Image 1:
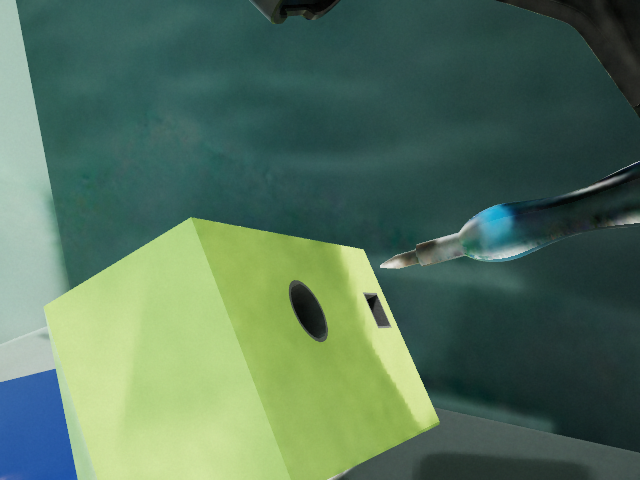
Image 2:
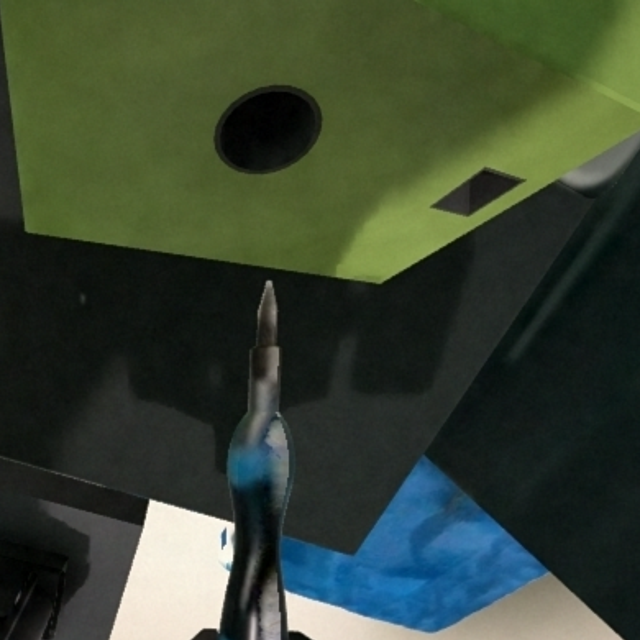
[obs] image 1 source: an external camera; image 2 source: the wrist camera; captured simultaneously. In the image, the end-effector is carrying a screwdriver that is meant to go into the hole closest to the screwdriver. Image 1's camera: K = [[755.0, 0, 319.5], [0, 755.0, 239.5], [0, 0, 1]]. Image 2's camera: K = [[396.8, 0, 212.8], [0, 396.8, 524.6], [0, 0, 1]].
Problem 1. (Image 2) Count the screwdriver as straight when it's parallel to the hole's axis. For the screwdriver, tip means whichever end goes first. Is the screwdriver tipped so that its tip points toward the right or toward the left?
Its tip points toward the right.
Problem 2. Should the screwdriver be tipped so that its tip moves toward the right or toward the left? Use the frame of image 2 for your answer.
Its tip should move toward the left.
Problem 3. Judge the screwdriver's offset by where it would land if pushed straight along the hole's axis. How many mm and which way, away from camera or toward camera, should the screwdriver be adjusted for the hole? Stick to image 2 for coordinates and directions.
2 mm away from the camera.
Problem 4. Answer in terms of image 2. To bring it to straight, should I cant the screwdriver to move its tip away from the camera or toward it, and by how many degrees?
Tip away from the camera, 10°
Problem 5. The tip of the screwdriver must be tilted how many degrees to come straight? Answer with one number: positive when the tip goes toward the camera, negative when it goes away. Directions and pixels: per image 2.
-10°
